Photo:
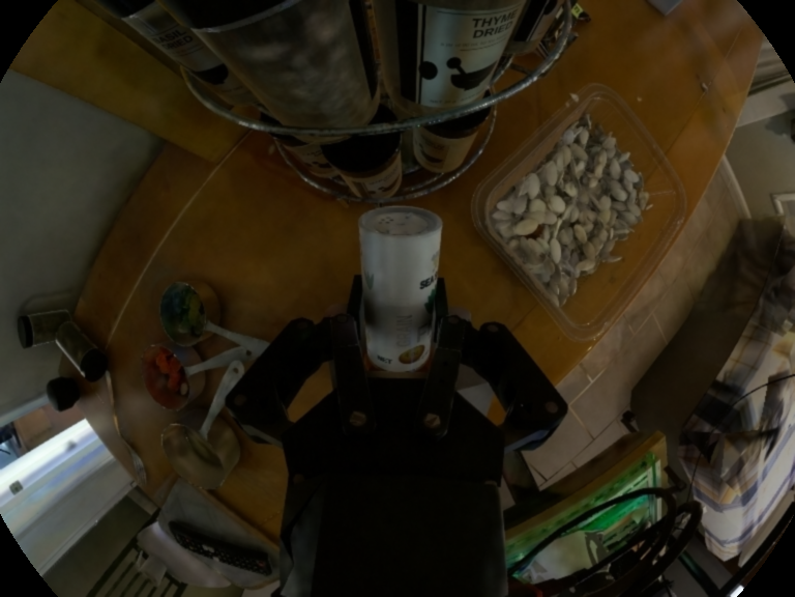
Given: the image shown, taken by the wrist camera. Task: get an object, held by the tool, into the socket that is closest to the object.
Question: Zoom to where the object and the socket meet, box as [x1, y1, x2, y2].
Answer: [270, 170, 530, 430]
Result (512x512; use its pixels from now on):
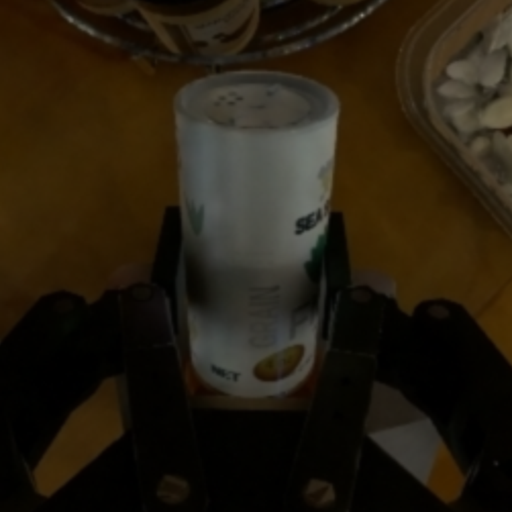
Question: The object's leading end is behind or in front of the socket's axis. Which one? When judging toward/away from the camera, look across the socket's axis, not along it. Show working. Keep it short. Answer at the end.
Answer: Leading end at (252, 356), socket at (254, 370)
Gap along the axis ≈ 1.6 mm
Pushed straight in, it lands at (252, 360)
Its miss has a component of 10.5 px away from the viewer
Scale that way ≈ 2.03 px/mm
Offset = 10.5 / 2.03 = 5.2 mm
Answer: behind
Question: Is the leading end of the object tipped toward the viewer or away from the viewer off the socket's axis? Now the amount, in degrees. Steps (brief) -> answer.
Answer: Leading end at (252, 356)
50 mm back along its center line: (254, 232)
If it were straight, that would be at (254, 225)
The difference has a component of 6.4 px toward the viewer
At about 1.75 px/mm, that's 6.4 / 1.75 = 3.7 mm
Its tail end leans asin(3.7 / 50) = 4° that way, so its leading end points away from the viewer
Answer: 4° away
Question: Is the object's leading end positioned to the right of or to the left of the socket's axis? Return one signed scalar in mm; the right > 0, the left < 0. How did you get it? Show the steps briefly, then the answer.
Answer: Leading end at (252, 356), socket at (254, 370)
Gap along the axis ≈ 1.6 mm
Pushed straight in, it lands at (252, 360)
Its miss has a component of 1.7 px to the left
Scale that way ≈ 3.02 px/mm
Offset = 1.7 / 3.02 = 0.6 mm
Answer: -0.6
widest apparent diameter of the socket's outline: 138 px
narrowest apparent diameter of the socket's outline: 94 px
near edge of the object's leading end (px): (251, 404)
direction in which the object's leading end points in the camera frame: [-0.01, 0.81, 0.59]
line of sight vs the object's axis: 44°
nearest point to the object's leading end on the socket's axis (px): (254, 366)
